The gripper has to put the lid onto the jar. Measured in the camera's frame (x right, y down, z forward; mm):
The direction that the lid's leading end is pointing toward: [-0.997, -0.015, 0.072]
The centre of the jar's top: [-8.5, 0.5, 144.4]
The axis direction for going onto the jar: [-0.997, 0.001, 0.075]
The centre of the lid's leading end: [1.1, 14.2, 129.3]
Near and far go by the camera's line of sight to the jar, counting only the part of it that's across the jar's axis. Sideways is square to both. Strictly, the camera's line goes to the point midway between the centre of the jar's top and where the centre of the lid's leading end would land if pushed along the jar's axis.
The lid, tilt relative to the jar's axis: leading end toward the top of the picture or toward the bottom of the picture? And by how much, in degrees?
Up, 1°
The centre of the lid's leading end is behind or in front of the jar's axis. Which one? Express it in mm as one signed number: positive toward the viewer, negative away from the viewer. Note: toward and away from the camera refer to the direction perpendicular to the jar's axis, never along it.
14
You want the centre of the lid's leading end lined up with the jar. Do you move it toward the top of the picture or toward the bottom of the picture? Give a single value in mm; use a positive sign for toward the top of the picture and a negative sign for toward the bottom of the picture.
14
